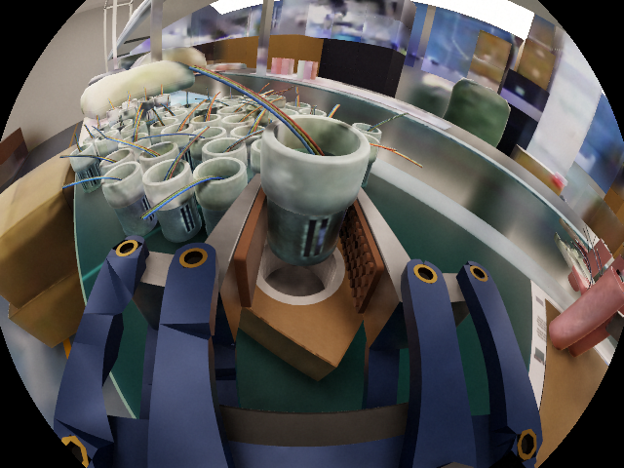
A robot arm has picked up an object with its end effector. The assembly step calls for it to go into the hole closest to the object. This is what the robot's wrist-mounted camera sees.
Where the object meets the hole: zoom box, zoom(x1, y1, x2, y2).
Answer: zoom(170, 40, 490, 360)
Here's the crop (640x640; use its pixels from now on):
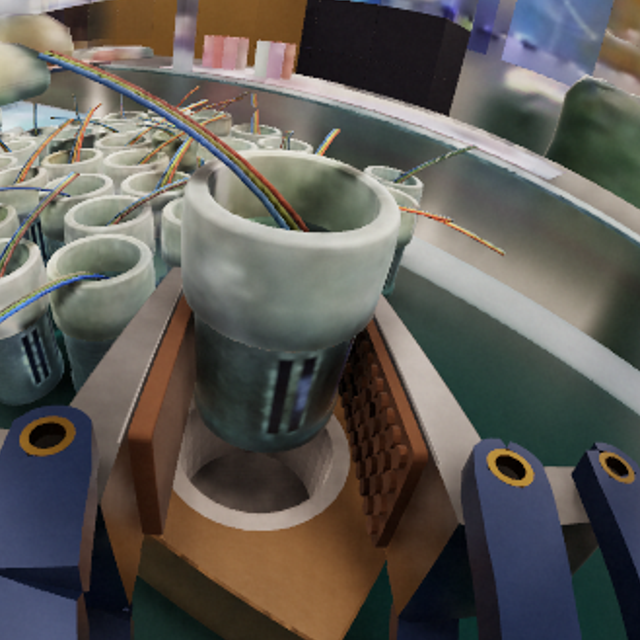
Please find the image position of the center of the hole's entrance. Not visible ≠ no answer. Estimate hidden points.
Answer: [256, 444]
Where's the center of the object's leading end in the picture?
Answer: [264, 392]
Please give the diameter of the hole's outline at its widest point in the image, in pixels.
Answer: 156
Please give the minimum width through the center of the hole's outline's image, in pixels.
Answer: 124
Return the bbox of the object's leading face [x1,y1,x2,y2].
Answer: [193, 342, 334, 453]
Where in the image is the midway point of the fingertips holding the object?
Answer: [271, 322]
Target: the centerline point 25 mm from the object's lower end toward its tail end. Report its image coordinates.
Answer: [275, 313]
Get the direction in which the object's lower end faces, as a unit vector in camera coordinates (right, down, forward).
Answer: [-0.13, 0.63, 0.77]
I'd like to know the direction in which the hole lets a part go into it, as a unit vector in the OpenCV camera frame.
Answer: [-0.13, 0.70, 0.70]
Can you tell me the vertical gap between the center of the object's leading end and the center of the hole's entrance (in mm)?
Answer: 3.5
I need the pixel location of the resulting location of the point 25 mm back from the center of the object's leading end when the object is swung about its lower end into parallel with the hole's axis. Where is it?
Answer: [277, 306]
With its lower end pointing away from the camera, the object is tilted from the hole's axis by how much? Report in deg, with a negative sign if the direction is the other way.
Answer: 5
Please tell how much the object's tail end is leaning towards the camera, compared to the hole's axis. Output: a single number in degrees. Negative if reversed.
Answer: 5
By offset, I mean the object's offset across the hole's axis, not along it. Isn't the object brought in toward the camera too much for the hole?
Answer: No
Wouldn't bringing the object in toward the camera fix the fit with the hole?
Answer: Yes
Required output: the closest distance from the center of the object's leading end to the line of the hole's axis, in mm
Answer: 12.8
